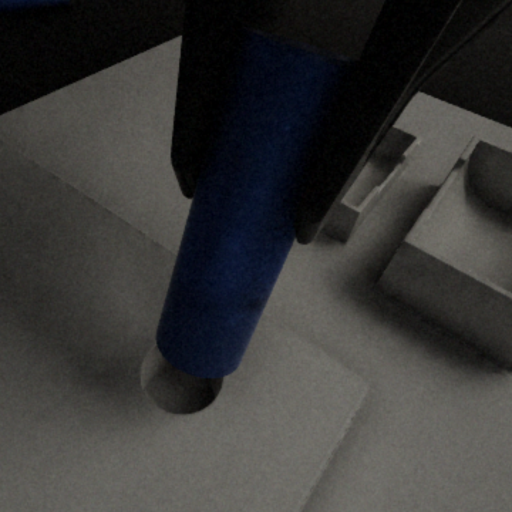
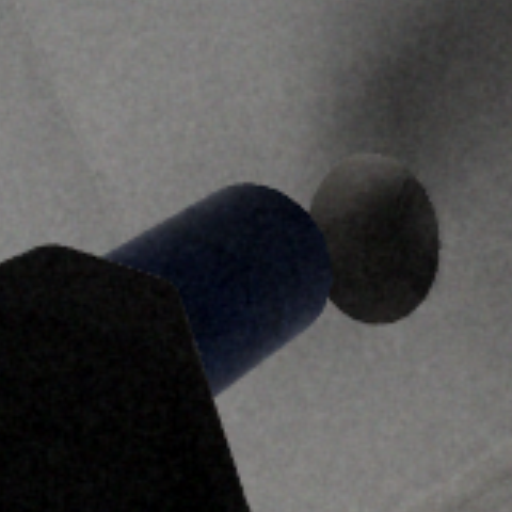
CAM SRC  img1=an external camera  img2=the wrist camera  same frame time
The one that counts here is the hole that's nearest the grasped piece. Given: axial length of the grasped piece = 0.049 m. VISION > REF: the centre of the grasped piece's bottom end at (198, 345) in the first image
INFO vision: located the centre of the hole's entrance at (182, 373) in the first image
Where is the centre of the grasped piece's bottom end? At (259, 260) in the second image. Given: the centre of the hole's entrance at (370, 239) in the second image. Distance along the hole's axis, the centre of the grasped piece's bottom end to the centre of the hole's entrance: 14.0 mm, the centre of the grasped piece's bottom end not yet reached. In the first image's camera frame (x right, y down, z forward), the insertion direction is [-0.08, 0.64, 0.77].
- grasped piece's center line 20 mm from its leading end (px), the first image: (231, 251)
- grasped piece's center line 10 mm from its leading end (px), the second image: (205, 295)
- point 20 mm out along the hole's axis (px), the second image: (231, 252)
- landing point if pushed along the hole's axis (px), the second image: (354, 251)
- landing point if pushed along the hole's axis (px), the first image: (191, 381)
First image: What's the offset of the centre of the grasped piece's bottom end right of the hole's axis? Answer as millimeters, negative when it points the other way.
2.1
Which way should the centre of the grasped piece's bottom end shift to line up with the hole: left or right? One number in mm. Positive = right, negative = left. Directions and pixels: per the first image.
-2.1
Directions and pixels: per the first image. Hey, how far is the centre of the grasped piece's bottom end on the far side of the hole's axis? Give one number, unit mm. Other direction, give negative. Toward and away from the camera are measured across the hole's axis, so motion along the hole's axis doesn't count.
-1.3
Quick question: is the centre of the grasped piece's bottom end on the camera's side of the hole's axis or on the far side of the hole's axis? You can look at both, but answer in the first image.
camera's side
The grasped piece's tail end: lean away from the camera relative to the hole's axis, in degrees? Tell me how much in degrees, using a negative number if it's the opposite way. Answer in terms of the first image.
17
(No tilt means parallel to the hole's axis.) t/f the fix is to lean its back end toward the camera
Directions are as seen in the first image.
true
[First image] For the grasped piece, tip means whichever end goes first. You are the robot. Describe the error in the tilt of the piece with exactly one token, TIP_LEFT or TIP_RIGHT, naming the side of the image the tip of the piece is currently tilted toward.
TIP_LEFT
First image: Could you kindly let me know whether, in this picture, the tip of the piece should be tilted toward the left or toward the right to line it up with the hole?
The tip should be tilted toward the right.
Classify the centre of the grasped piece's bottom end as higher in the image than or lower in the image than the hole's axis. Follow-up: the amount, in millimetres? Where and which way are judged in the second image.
1.0 mm lower
